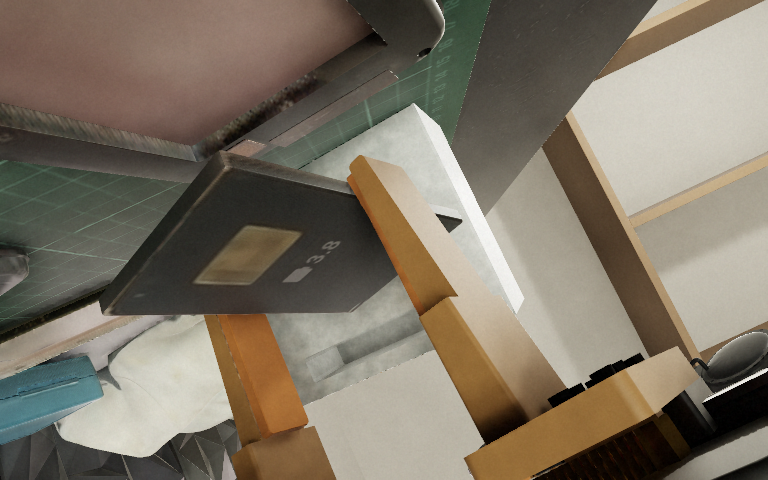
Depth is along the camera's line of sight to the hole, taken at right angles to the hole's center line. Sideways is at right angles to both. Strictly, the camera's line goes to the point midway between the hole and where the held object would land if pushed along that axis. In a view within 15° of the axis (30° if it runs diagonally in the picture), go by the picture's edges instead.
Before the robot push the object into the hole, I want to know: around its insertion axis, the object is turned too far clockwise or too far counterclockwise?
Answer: Too far counterclockwise
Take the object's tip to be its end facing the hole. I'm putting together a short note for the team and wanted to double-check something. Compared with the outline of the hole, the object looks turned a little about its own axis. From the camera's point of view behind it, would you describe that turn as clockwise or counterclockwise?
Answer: Counterclockwise
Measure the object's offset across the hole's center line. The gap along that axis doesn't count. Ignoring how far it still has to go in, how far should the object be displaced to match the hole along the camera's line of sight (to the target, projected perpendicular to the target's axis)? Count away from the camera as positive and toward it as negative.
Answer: +23.5 mm
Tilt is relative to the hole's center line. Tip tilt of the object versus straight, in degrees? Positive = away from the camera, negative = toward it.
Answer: -17°
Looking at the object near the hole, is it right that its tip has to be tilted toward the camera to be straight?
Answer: No
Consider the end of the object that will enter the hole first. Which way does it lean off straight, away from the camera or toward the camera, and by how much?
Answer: Toward the camera, 17°
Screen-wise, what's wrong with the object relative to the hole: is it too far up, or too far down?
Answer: It's too far up on the screen.
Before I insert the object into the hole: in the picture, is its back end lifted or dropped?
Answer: Lifted
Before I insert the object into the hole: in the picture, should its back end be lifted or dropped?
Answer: Dropped
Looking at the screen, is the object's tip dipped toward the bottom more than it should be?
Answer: Yes
